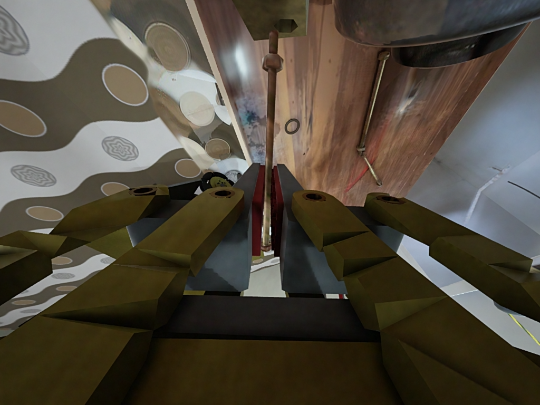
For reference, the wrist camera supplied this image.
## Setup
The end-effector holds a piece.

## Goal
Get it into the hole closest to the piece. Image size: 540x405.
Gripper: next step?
Shift the piece 5.7 mm right. Then push it straight in.
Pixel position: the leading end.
[273, 33]
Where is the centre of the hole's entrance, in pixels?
[285, 26]
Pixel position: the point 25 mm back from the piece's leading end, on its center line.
[271, 92]
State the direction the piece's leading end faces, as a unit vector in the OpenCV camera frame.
[0.04, -0.95, -0.32]
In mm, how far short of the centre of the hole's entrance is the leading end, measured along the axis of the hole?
2.7 mm
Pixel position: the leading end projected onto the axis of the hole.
[285, 33]
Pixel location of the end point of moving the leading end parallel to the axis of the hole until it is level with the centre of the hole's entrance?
[274, 25]
